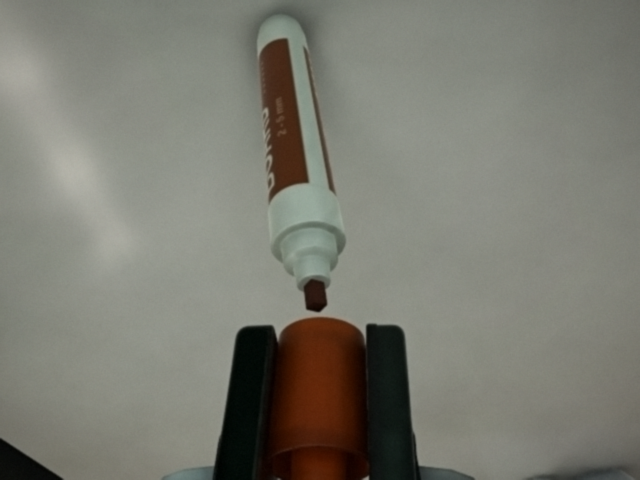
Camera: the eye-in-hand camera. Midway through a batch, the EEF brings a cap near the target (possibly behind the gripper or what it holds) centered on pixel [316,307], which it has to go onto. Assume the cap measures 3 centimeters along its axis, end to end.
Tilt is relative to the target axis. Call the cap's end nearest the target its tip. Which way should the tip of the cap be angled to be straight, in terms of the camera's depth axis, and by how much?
Toward the camera, 4°
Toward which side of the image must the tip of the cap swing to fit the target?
Left
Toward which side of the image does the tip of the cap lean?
Right
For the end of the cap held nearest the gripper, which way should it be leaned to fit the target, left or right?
right
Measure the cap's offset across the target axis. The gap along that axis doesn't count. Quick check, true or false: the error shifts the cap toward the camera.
False
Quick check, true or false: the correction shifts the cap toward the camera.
True
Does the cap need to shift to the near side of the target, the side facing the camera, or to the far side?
near
